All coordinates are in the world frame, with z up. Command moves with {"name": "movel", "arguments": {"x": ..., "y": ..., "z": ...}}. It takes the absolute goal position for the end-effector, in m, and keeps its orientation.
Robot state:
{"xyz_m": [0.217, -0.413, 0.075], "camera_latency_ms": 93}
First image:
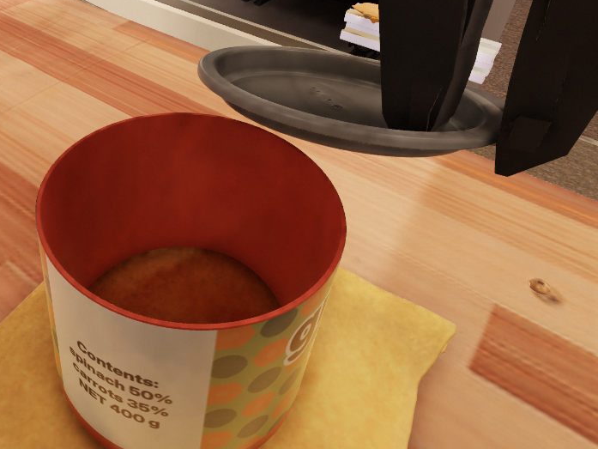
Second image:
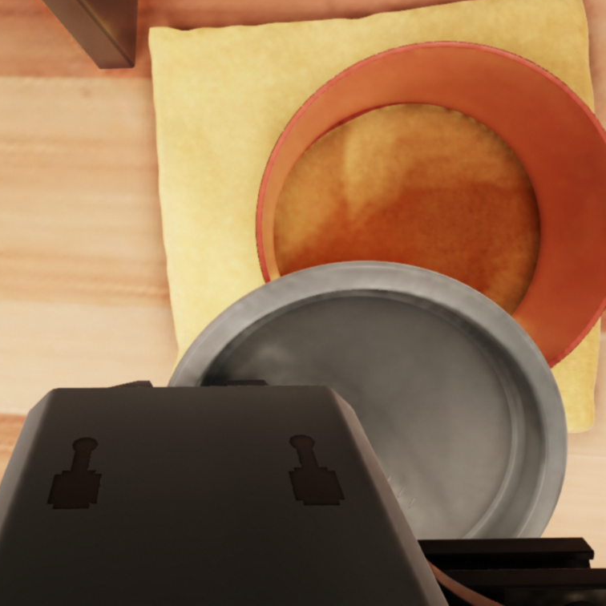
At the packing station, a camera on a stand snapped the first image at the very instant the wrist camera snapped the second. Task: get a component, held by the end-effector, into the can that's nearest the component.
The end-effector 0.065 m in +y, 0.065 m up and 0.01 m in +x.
{"name": "movel", "arguments": {"x": 0.227, "y": -0.348, "z": 0.140}}

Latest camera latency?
93 ms
